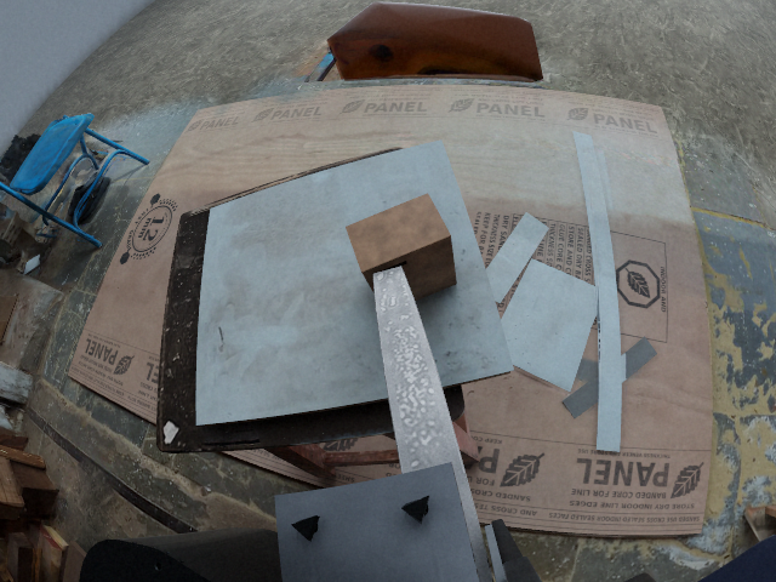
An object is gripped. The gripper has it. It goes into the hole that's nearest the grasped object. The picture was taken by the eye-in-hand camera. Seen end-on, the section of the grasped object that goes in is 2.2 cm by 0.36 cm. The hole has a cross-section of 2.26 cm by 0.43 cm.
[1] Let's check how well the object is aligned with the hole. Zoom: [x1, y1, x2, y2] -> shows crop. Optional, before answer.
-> [310, 220, 470, 380]
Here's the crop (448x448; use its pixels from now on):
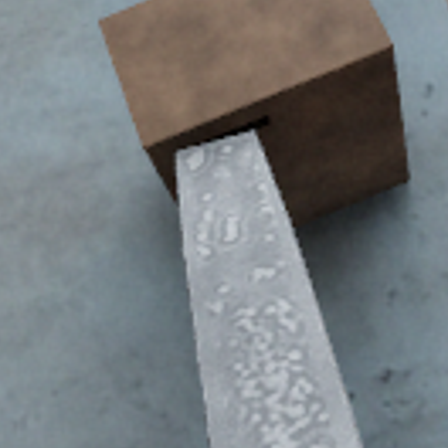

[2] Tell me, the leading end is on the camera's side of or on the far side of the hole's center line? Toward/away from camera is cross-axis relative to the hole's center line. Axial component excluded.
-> Camera's side

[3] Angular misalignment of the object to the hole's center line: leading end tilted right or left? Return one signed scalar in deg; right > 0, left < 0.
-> 6

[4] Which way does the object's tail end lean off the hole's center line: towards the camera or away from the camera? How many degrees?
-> Towards, 17°

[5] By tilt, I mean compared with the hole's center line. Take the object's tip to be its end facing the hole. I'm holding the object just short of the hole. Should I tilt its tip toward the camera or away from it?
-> Toward the camera.

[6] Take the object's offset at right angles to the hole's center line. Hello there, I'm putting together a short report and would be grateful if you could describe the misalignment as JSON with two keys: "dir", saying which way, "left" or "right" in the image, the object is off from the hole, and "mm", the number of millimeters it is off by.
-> {"dir": "left", "mm": 3}

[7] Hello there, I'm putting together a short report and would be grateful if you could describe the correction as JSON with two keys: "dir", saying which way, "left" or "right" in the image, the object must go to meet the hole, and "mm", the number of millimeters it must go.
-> {"dir": "right", "mm": 3}

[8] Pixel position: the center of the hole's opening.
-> (225, 137)

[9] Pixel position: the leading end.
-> (215, 145)

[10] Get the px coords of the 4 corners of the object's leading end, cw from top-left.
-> (173, 152), (255, 129), (258, 138), (176, 161)

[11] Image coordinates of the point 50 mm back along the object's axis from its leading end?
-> (254, 311)

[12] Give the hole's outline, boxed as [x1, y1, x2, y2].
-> [178, 114, 271, 159]

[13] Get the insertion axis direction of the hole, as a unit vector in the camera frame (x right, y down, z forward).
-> [-0.32, -0.82, 0.47]

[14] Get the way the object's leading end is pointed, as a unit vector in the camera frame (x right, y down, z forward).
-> [-0.16, -0.69, 0.70]

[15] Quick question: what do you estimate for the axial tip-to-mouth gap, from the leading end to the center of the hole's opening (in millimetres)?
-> 3 mm

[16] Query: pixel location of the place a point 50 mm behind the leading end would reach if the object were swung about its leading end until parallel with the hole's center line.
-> (292, 336)
